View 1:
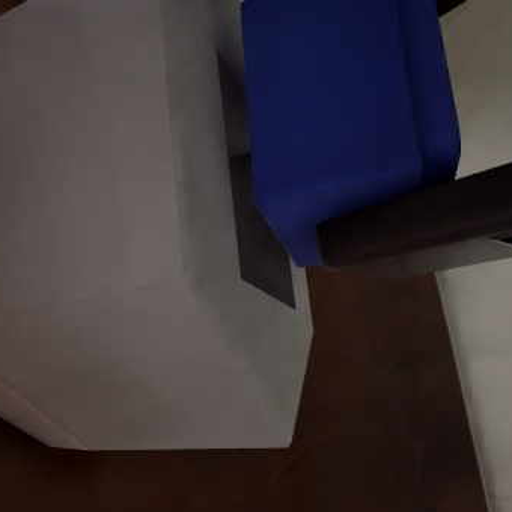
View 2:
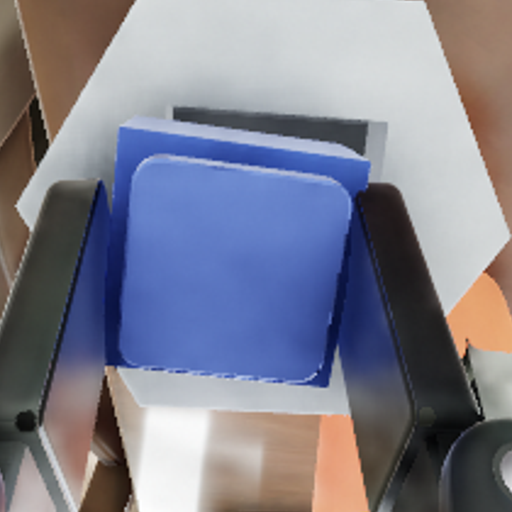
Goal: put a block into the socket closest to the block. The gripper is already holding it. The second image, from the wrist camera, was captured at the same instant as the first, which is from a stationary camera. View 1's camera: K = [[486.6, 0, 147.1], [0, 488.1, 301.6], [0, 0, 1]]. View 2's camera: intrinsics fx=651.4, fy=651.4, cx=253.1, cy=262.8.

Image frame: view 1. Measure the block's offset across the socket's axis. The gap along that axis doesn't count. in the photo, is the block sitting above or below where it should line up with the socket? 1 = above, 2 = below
1
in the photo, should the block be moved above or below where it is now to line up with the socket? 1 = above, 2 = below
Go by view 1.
2
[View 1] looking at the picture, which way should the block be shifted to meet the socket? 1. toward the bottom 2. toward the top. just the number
1
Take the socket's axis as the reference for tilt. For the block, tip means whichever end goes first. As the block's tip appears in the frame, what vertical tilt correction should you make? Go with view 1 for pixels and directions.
Tip tilted down
